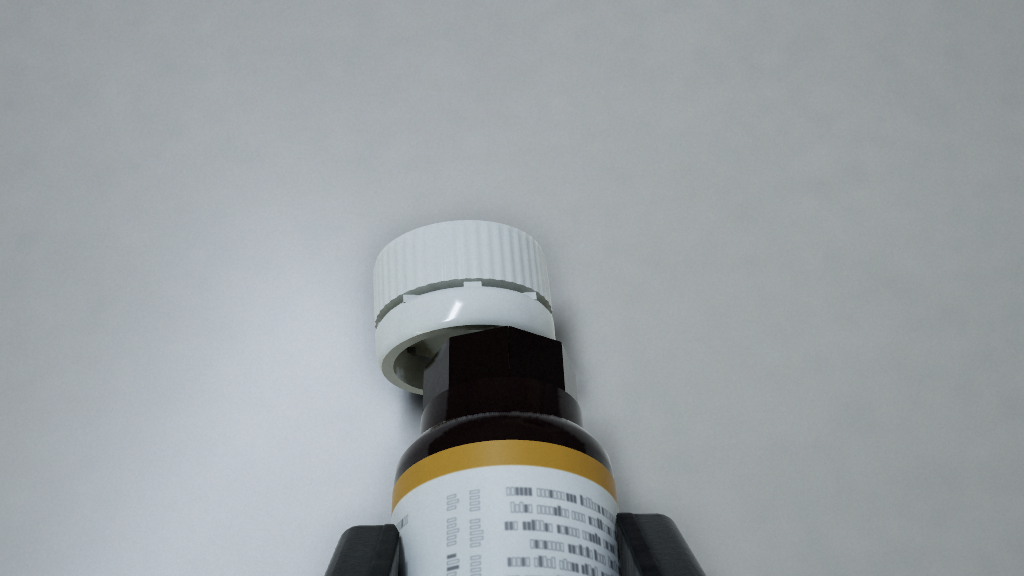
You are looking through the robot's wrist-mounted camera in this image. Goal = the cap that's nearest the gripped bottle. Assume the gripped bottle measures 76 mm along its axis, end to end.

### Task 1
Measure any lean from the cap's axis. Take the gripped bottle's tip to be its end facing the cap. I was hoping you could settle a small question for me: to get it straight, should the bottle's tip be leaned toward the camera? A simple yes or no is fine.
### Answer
Yes

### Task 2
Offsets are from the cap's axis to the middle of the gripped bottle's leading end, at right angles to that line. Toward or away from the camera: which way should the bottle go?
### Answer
Away from the camera

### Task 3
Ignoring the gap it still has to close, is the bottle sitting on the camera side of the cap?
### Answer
Yes

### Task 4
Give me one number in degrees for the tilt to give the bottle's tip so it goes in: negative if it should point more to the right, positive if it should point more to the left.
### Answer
+3°

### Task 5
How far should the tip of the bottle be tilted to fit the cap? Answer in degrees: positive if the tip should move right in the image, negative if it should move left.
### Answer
-3°

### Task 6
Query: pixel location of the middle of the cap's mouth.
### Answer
[467, 363]

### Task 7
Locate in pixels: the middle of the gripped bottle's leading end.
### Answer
[500, 371]

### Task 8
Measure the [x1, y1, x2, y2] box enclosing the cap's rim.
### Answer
[393, 329, 541, 393]

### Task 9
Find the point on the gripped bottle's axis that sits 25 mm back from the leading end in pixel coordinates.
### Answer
[507, 572]

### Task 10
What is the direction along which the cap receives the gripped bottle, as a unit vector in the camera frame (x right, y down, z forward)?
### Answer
[-0.09, -0.87, 0.48]

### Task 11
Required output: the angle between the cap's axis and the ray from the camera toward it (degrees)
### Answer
65°

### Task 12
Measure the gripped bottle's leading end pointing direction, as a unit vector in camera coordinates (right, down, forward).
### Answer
[-0.04, -0.77, 0.63]

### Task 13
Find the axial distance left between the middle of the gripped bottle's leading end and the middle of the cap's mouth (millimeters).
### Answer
4 mm

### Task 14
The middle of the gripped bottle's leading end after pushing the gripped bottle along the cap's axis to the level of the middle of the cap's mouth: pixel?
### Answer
[496, 337]

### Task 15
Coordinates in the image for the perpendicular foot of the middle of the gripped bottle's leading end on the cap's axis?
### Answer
[470, 395]
